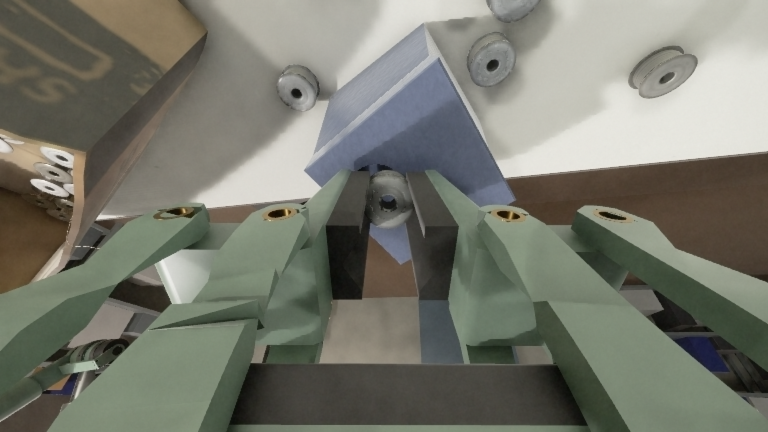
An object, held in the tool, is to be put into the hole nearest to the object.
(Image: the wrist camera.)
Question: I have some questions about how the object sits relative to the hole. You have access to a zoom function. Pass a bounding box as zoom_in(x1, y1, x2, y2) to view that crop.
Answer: zoom_in(330, 140, 460, 270)
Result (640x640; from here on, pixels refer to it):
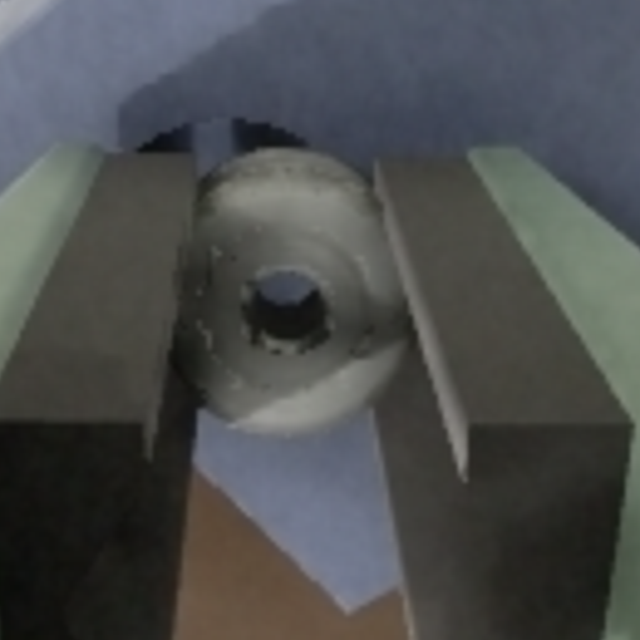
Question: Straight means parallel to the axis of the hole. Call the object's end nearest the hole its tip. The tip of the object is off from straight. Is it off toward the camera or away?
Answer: away
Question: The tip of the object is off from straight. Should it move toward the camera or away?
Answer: toward
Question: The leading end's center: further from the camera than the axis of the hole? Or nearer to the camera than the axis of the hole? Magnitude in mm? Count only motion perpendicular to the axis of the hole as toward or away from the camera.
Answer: 0 mm
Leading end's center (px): [285, 271]
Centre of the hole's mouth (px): [228, 250]
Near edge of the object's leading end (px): [281, 145]
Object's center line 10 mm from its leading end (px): [286, 303]
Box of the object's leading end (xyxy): [160, 145, 409, 388]
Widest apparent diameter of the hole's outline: 276 px
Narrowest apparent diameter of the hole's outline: 244 px
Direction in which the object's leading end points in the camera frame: [0.01, -0.33, 0.94]
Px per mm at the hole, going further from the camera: 9.8
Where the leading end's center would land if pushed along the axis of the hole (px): [283, 247]
